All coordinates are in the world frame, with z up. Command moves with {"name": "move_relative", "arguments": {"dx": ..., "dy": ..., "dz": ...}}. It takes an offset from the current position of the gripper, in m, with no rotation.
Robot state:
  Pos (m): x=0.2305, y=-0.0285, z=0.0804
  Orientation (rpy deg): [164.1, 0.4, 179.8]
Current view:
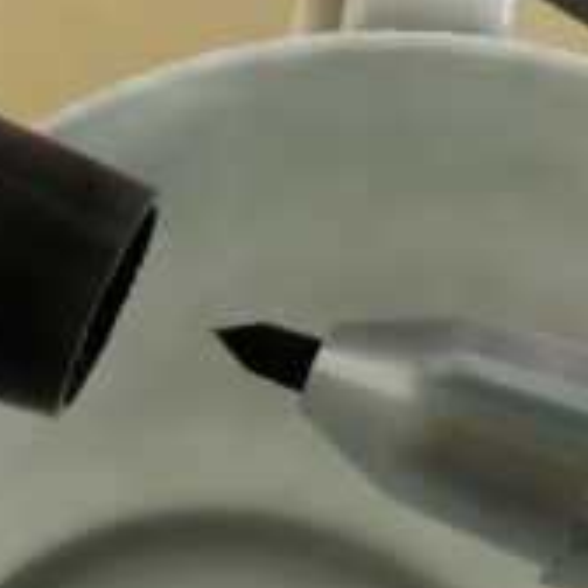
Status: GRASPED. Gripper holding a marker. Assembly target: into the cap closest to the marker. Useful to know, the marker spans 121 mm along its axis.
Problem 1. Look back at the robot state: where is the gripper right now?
x=0.2305, y=-0.0285, z=0.0804
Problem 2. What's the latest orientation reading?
[164.1, 0.4, 179.8]
